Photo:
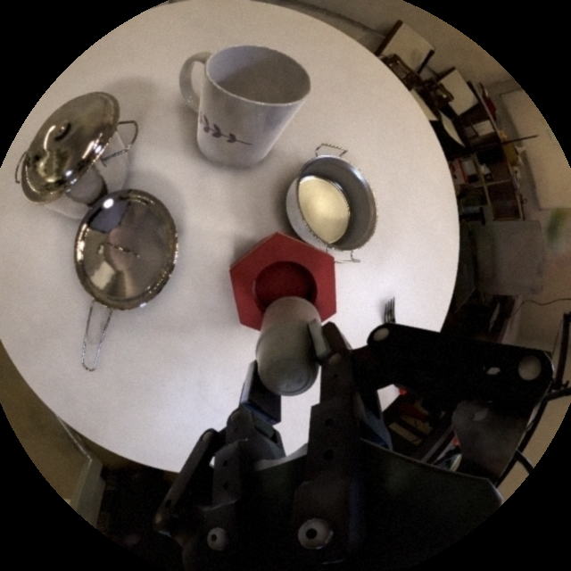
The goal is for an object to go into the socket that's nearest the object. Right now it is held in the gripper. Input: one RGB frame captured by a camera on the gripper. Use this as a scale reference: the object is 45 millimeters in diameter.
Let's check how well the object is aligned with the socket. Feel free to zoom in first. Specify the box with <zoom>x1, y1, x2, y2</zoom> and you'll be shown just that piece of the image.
<zoom>190, 220, 440, 470</zoom>
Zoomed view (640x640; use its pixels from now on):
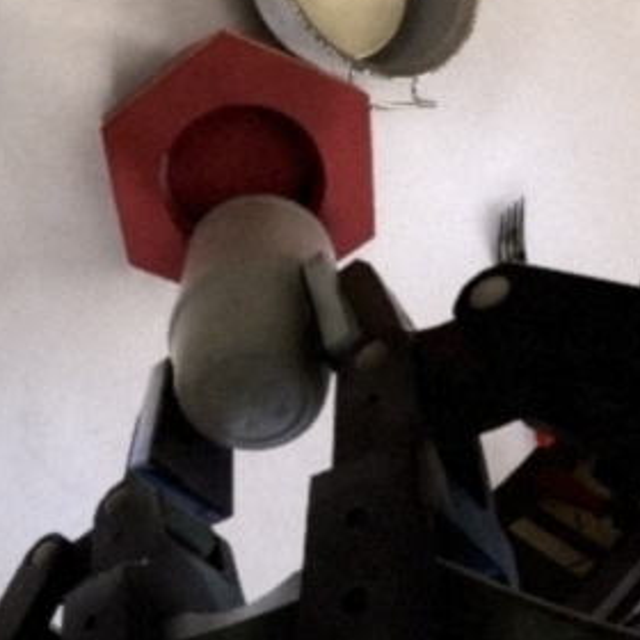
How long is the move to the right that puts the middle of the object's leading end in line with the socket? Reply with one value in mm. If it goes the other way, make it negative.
-2.8
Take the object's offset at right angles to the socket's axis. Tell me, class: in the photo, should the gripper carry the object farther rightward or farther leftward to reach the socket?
It should carry it farther leftward.
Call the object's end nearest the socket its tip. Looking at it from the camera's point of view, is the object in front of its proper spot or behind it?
behind
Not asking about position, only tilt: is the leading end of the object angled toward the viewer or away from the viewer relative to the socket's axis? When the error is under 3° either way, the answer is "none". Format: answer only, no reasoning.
away
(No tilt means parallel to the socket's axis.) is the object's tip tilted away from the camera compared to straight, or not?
yes
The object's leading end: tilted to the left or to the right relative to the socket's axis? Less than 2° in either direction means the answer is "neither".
right
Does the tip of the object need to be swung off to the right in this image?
No.
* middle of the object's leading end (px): (260, 266)
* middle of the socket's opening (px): (243, 186)
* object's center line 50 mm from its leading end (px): (254, 344)
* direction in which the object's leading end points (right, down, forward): [0.05, -0.16, 0.99]
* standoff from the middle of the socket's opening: 5.5 mm
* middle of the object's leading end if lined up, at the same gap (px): (243, 192)
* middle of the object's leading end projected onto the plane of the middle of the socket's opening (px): (259, 257)
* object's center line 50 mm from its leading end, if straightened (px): (270, 374)
